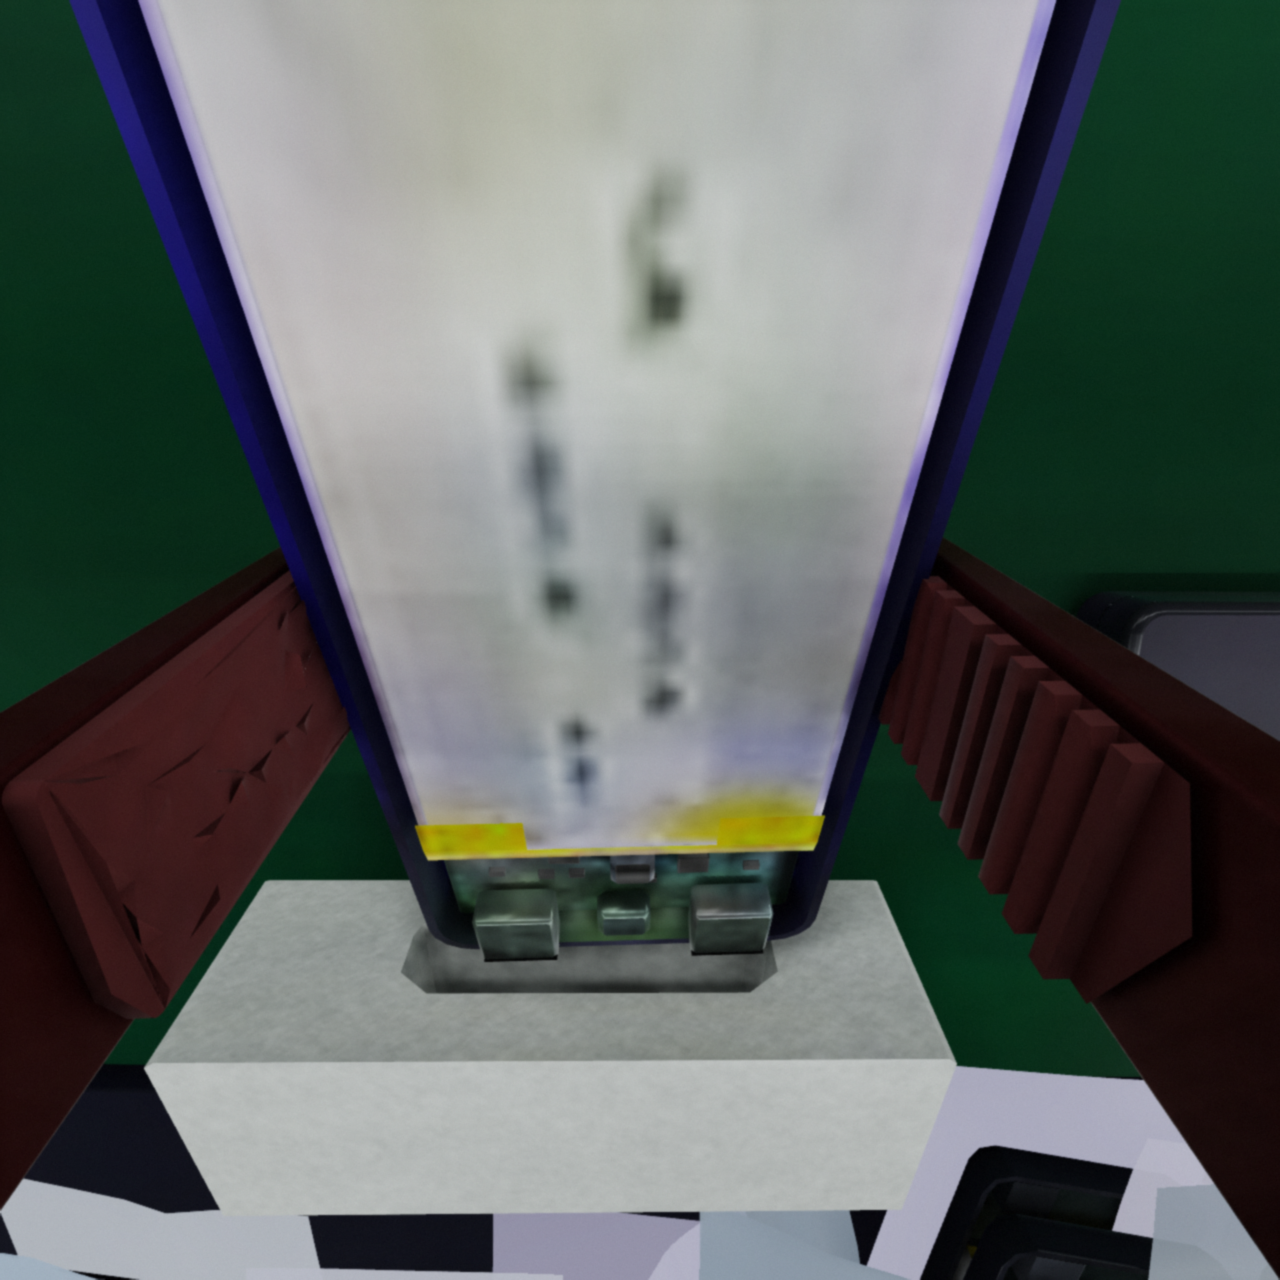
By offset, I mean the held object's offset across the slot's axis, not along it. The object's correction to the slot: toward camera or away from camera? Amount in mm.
Toward camera, 1.6 mm.
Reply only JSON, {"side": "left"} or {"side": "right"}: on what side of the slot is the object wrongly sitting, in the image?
{"side": "right"}
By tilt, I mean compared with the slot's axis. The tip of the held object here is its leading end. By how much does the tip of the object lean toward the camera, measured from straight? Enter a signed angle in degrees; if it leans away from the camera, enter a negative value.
-11.9°
